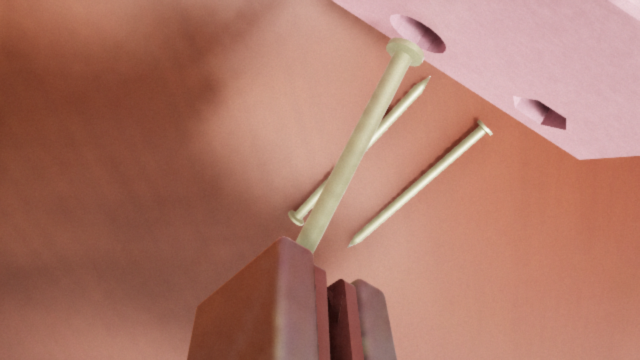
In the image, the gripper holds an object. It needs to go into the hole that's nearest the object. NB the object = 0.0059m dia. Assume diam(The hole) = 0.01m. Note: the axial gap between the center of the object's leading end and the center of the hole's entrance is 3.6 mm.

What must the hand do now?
Swing the object's tail end 4.5 degrees left and 10.0 degrees farther from the camera, pivoting on its leading end. Shift the object 1.9 mm farther from the camera. Then push it straight in.
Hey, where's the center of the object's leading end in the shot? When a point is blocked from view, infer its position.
(406, 49)
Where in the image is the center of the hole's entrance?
(417, 34)
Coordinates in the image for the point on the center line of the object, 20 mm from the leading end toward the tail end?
(347, 163)
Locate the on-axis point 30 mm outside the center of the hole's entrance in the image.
(315, 198)
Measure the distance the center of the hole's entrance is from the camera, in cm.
8.9 cm
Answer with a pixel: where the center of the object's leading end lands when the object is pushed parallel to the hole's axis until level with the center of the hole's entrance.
(418, 30)
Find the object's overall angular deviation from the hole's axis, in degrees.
10.9
